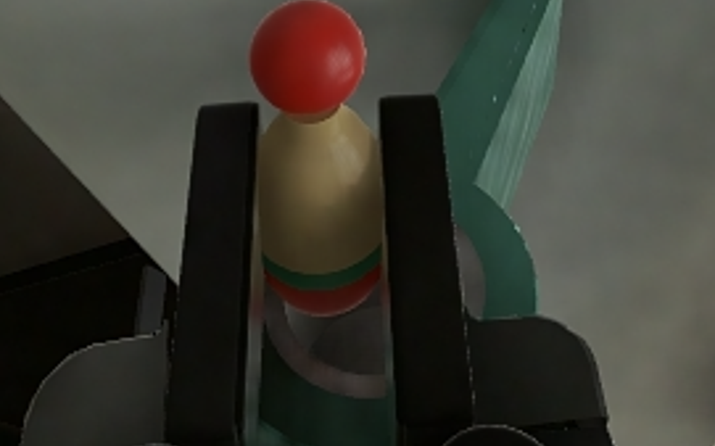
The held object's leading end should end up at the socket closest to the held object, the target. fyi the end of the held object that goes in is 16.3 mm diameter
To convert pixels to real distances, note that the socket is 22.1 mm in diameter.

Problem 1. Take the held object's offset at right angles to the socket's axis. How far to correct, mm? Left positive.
-5.5 mm
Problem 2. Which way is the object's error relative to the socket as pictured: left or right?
Left
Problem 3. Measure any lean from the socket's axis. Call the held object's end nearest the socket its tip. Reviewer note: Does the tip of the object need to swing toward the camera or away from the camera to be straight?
The tip needs to swing 2° away from the camera.
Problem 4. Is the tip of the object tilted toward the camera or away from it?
toward
